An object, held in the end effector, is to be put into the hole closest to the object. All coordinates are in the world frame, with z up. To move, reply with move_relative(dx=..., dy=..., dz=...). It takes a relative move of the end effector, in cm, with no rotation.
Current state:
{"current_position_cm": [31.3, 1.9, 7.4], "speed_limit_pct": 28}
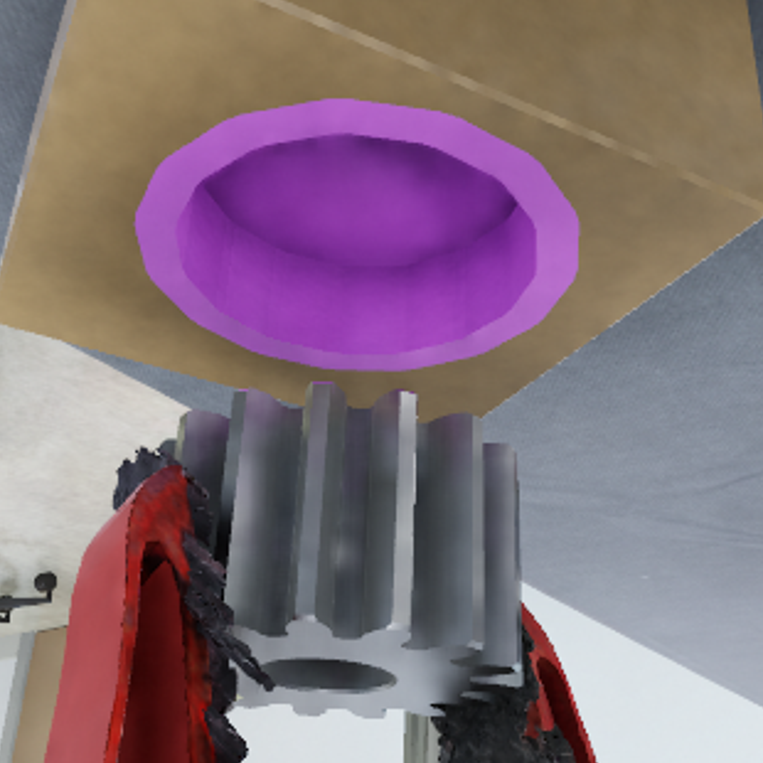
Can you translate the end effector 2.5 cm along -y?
move_relative(dx=0.0, dy=-2.5, dz=0.0)
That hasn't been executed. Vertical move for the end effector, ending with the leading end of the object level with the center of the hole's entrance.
move_relative(dx=0.0, dy=0.0, dz=-2.5)
